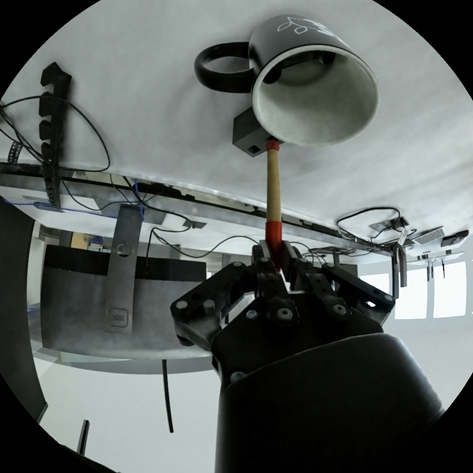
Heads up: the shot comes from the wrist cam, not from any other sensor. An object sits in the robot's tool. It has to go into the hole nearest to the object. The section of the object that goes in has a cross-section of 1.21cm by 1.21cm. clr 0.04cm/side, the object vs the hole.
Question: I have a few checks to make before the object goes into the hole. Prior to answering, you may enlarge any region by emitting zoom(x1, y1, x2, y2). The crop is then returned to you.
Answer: zoom(220, 90, 320, 190)
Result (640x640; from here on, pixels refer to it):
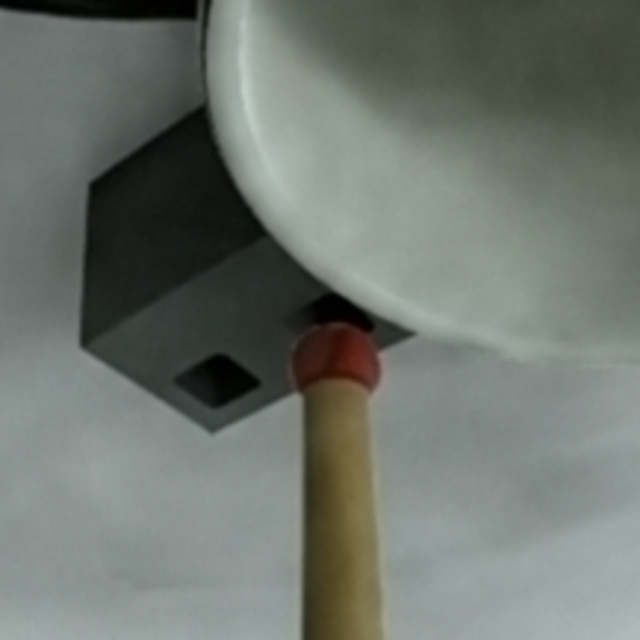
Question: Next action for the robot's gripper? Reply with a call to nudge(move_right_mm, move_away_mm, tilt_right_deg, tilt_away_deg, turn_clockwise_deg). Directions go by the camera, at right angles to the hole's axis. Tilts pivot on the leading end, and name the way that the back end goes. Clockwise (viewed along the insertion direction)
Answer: nudge(-0.7, 7.5, 2, -7, -1)
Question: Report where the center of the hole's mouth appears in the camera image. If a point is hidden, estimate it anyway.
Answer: x=328, y=323
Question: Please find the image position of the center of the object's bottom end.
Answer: x=334, y=336
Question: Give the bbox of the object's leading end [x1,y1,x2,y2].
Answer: [299, 316, 369, 355]
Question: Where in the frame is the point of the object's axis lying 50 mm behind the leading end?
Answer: x=343, y=610
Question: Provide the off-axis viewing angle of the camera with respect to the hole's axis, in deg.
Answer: 47°
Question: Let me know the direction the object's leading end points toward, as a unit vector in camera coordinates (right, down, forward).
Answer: [0.04, -0.99, 0.10]
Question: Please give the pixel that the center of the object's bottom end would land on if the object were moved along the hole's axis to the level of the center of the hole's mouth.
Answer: x=330, y=294
